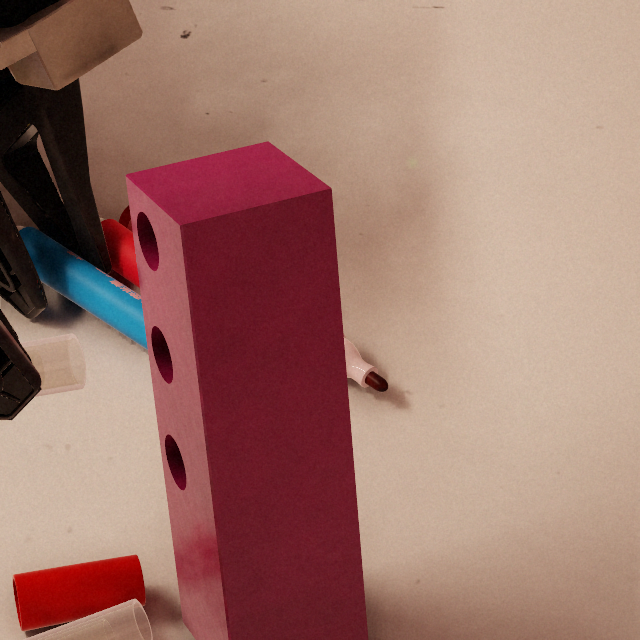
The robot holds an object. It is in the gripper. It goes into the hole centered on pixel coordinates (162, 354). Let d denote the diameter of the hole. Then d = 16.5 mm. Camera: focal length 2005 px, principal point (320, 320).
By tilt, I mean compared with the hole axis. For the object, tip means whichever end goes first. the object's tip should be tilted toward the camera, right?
yes

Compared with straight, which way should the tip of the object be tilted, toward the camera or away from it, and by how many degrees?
Toward the camera, 3°

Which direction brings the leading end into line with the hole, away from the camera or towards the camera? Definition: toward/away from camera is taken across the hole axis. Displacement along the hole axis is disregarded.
away

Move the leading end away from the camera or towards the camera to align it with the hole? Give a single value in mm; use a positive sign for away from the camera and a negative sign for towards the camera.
+11.4
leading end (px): (77, 361)
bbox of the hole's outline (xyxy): [151, 326, 173, 383]
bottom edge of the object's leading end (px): (82, 389)
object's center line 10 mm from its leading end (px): (41, 367)
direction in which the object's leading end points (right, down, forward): [0.90, -0.16, 0.40]
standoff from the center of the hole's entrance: 26.3 mm
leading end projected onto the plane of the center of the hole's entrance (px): (168, 336)
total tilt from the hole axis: 6°
